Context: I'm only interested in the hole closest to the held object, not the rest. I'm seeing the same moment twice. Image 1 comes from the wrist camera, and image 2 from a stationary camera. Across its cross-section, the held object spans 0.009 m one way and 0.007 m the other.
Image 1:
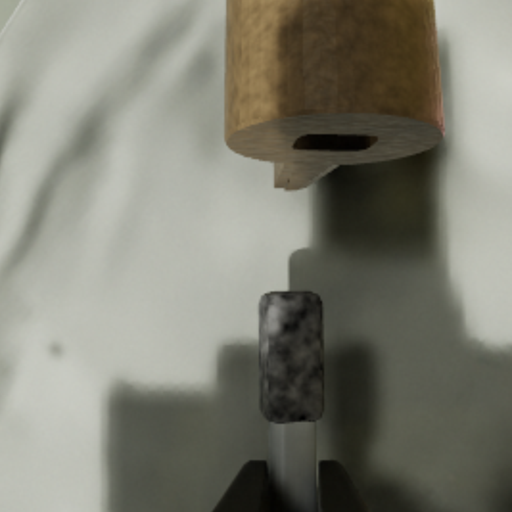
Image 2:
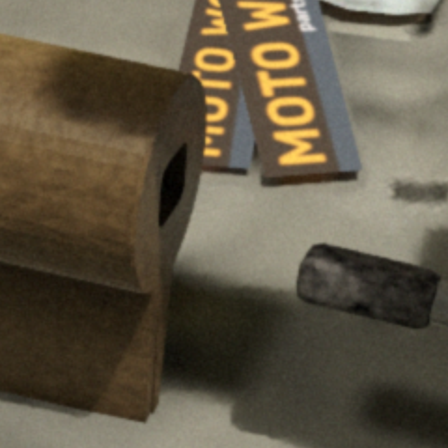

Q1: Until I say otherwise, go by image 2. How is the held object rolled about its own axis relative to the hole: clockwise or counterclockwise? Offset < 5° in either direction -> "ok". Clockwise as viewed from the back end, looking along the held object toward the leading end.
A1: clockwise
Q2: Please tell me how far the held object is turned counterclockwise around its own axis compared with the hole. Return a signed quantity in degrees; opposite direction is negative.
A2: -9
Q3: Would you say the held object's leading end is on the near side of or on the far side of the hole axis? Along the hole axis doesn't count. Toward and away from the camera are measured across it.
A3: near side
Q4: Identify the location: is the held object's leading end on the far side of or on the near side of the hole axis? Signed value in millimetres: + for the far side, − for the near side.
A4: -2.5
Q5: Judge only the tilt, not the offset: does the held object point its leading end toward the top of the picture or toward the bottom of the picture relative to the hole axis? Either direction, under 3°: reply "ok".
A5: ok
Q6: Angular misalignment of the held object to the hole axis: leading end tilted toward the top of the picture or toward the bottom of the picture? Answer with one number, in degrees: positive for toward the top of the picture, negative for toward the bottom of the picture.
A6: 1
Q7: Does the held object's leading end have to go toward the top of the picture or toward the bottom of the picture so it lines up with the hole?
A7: up
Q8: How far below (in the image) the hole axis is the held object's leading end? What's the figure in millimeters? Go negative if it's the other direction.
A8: 8.0
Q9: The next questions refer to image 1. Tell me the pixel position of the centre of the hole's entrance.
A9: (334, 143)
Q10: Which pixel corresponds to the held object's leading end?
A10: (289, 291)
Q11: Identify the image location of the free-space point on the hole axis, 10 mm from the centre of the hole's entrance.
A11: (336, 209)
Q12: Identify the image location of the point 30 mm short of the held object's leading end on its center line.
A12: (293, 484)
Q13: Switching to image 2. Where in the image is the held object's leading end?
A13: (301, 269)
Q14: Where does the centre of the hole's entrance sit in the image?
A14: (173, 184)
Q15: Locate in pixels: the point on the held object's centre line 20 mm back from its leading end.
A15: (437, 301)
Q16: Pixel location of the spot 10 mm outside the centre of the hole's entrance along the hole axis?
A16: (238, 198)
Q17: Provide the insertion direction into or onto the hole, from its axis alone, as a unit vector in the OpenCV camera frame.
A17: [-0.97, -0.21, 0.09]
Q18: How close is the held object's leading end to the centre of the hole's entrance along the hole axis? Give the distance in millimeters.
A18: 21.8 mm
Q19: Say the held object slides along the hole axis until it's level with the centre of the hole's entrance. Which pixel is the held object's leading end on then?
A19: (156, 237)
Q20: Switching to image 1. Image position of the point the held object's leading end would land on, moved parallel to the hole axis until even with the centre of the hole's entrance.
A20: (287, 150)
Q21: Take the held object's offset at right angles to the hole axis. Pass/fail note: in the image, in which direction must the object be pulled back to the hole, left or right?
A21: Right
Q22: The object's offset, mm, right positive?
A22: -7.3 mm
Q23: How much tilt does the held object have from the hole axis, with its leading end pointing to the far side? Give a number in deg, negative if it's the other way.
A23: -1
